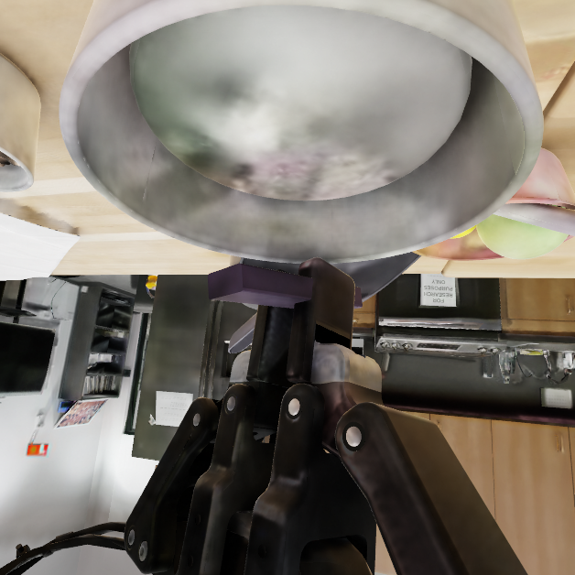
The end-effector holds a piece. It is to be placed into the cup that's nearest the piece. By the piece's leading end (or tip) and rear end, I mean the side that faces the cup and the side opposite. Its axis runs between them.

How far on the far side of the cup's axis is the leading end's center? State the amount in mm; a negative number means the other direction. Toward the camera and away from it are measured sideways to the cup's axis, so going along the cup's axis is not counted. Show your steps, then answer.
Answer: Leading end at (293, 281), cup at (294, 197)
Gap along the axis ≈ 15.1 mm
Pushed straight in, it lands at (296, 234)
Its miss has a component of 36.7 px farther from the camera
Scale that way ≈ 1.48 px/mm
Offset = 36.7 / 1.48 = 24.8 mm
Final answer: 24.8
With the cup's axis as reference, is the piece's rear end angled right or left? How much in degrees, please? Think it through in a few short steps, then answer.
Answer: Leading end at (293, 281)
10 mm back along its center line: (296, 313)
If it were straight, that would be at (291, 313)
The difference has a component of 4.0 px right
At about 3.34 px/mm, that's 4.0 / 3.34 = 1.2 mm
Its rear end leans asin(1.2 / 10) = 7° that way, so its leading end points left
Final answer: 7 degrees right
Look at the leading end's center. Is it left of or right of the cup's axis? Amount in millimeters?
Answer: 1.2 mm right
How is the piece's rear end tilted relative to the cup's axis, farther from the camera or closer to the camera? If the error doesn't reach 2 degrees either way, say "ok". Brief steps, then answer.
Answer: Leading end at (293, 281)
10 mm back along its center line: (296, 313)
If it were straight, that would be at (291, 313)
The difference has a component of 0.1 px farther from the camera
At about 0.52 px/mm, that's 0.1 / 0.52 = 0.2 mm
Its rear end leans asin(0.2 / 10) = 1° that way, so its leading end points closer to the camera
Final answer: ok
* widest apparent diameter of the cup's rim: 445 px
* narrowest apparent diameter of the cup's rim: 247 px
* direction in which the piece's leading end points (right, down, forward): [-0.06, -0.98, 0.19]
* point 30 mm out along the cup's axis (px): (287, 317)
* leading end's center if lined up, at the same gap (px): (291, 255)
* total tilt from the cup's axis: 7 degrees
